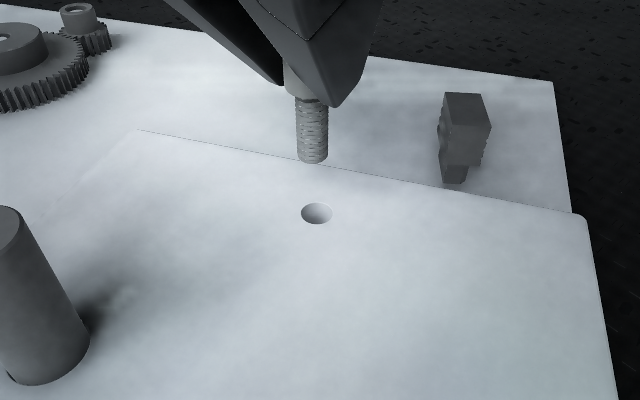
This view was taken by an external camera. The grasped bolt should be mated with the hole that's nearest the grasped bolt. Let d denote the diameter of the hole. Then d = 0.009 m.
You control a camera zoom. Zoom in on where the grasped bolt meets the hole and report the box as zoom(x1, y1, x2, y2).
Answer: zoom(200, 60, 380, 240)
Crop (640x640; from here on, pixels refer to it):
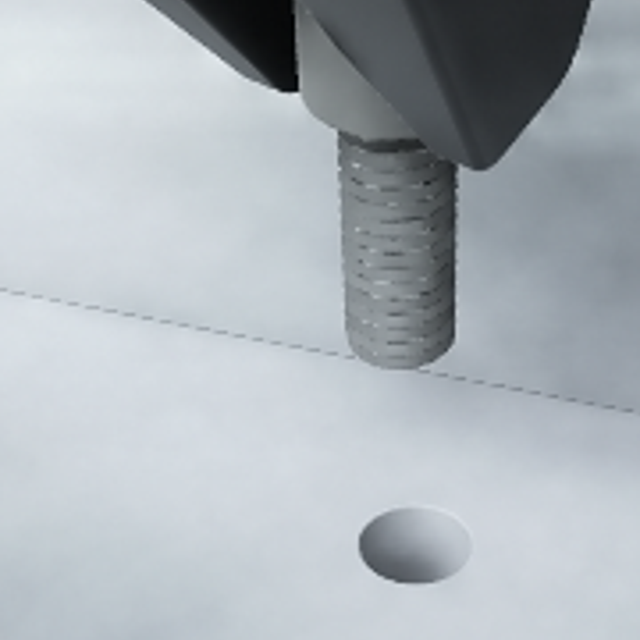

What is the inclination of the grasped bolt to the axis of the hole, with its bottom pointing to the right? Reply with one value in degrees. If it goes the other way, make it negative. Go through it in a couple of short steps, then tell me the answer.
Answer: Bottom at (400, 335)
10 mm back along its center line: (398, 222)
If it were straight, that would be at (400, 220)
The difference has a component of 2.2 px to the left
At about 14.2 px/mm, that's 2.2 / 14.2 = 0.2 mm
Its top leans asin(0.2 / 10) = 1° that way, so its bottom points to the right
Answer: 1

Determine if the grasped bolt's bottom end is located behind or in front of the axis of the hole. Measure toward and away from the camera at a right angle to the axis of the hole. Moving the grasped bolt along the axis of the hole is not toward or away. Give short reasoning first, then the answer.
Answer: Bottom at (400, 335), hole at (415, 543)
Gap along the axis ≈ 19.2 mm
Pushed straight in, it lands at (399, 524)
Its miss has a component of 19.0 px away from the viewer
Scale that way ≈ 8.4 px/mm
Offset = 19.0 / 8.4 = 2.3 mm
Answer: behind

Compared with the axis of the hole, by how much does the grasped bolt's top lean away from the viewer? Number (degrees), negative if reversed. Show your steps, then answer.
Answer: Bottom at (400, 335)
10 mm back along its center line: (398, 222)
If it were straight, that would be at (400, 220)
The difference has a component of 1.4 px toward the viewer
At about 7.78 px/mm, that's 1.4 / 7.78 = 0.2 mm
Its top leans asin(0.2 / 10) = 1° that way, so its bottom points away from the viewer
Answer: -1
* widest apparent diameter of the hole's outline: 111 px
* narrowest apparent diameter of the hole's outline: 76 px
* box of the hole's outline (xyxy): [360, 505, 471, 582]
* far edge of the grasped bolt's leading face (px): (400, 301)
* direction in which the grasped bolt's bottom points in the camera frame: [0.00, 0.73, 0.68]
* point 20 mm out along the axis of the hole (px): (418, 345)
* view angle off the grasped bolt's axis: 52°
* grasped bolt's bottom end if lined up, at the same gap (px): (418, 354)
